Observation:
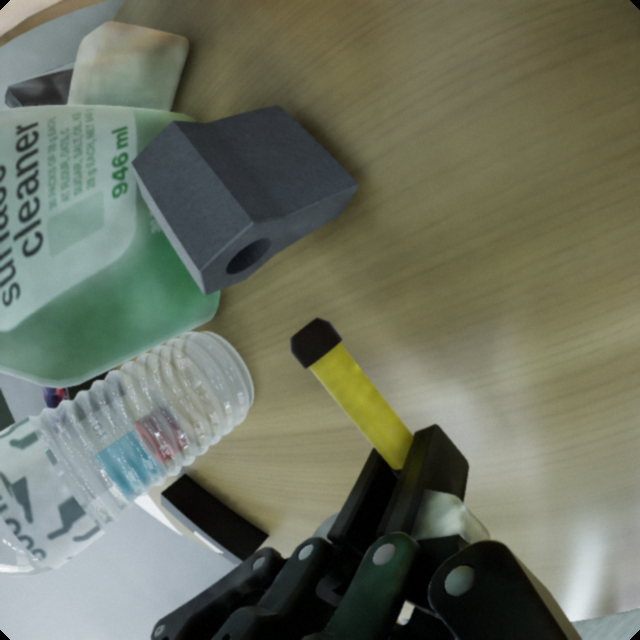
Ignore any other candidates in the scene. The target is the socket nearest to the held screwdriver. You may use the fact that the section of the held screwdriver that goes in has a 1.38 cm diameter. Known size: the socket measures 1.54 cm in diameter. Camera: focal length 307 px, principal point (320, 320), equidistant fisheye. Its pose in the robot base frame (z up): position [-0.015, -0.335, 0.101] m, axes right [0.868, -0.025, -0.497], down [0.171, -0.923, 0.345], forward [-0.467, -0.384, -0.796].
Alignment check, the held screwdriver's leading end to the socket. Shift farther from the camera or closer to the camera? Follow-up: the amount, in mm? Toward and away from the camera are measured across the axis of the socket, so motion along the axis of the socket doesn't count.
closer, 4 mm

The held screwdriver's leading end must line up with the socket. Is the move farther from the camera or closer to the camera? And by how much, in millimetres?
closer, 4 mm

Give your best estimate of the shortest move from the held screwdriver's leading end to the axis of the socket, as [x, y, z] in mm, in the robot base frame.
[1.9, 1.8, 3.0]

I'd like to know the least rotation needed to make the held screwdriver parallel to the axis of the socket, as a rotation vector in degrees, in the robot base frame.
[0, 0, 0]

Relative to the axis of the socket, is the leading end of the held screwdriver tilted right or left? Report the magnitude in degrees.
left, 1°
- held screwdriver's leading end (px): (303, 328)
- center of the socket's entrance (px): (248, 256)
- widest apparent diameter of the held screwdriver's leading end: 42 px
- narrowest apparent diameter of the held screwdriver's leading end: 2 px
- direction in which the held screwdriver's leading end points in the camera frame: [-0.62, -0.78, 0.03]
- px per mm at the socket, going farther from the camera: 1.2
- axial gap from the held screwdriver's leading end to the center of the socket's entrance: 25 mm
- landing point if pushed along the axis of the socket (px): (251, 260)
